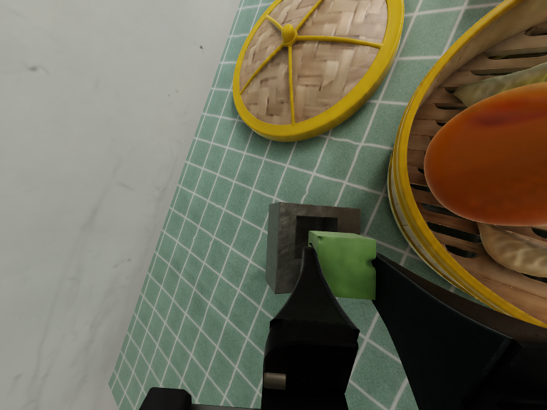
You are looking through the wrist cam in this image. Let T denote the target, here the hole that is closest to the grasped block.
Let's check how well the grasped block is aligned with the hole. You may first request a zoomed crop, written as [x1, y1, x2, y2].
[250, 210, 390, 350]
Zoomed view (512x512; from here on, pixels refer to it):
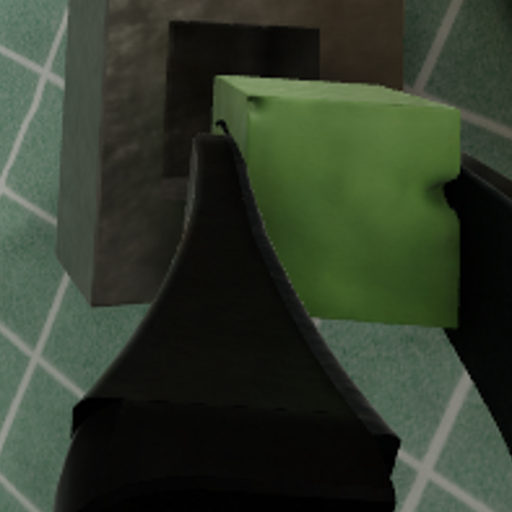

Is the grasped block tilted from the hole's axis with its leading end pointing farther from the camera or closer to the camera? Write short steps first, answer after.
Leading end at [293, 163]
30 mm back along its center line: [353, 209]
If it were straight, that would be at [406, 205]
The difference has a component of 44.1 px closer to the camera
At about 5.17 px/mm, that's 44.1 / 5.17 = 8.5 mm
Its back end leans asin(8.5 / 30) = 16° that way, so its leading end points farther from the camera
Answer: farther

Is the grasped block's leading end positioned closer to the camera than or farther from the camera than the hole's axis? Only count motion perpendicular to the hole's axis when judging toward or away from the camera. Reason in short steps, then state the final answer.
Leading end at [293, 163], hole at [245, 110]
Gap along the axis ≈ 8.2 mm
Pushed straight in, it lands at [270, 155]
Its miss has a component of 35.5 px farther from the camera
Scale that way ≈ 4.06 px/mm
Offset = 35.5 / 4.06 = 8.7 mm
Answer: farther

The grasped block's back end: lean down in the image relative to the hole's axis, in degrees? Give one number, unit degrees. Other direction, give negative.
+6

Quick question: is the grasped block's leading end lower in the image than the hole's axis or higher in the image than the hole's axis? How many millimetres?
lower, 7.5 mm

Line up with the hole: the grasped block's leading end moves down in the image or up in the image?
up

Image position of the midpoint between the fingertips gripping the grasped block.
[315, 178]

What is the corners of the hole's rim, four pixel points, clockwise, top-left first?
[168, 19], [321, 27], [317, 197], [160, 202]

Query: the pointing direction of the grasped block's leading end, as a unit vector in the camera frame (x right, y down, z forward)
[0.01, 0.05, 1.00]

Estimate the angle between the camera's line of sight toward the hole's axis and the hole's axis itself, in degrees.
32°

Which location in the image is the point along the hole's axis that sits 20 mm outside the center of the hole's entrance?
[303, 126]
